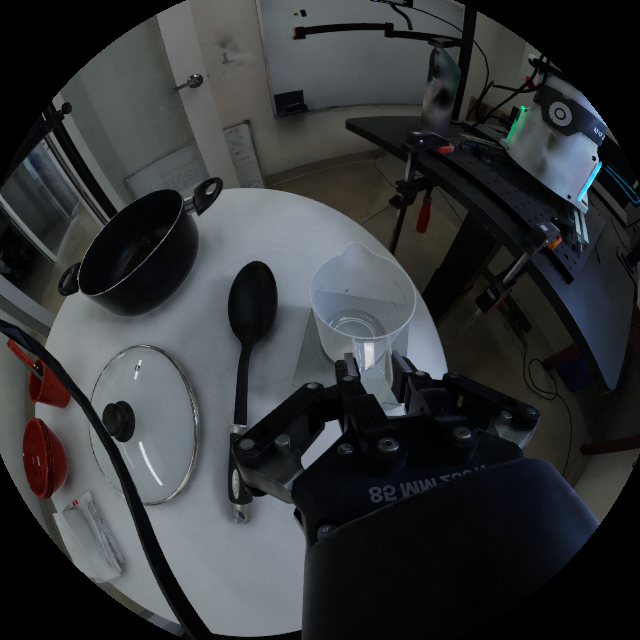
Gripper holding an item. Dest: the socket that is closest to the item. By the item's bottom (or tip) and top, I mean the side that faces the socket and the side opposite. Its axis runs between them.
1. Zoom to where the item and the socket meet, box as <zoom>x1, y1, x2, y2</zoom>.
<zoom>270, 250, 410, 390</zoom>
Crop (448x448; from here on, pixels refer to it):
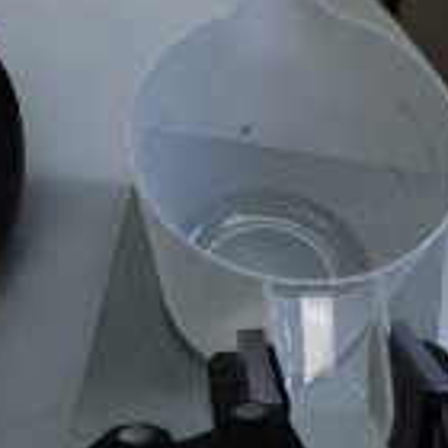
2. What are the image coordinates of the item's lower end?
[266, 286]
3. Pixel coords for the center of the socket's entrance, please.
[267, 285]
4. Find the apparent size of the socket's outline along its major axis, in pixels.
217 px
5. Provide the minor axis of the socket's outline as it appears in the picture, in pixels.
201 px
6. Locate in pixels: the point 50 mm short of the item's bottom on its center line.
[283, 205]
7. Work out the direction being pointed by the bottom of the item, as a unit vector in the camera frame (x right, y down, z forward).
[0.03, 0.51, 0.86]
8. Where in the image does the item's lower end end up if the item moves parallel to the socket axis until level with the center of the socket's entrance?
[264, 295]
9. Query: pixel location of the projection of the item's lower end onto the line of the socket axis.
[270, 276]
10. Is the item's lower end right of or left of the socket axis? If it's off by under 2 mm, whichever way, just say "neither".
neither
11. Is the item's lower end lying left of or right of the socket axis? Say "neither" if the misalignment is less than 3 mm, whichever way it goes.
neither
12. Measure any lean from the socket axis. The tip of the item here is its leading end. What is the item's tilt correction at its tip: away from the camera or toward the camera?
The tip needs 5° away from the camera.
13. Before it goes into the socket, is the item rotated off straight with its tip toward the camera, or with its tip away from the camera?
It's rotated with its tip toward the camera.
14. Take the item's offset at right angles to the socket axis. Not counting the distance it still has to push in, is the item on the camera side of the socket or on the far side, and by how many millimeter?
On the camera side, 3.7 mm.
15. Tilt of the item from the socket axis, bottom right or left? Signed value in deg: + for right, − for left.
0
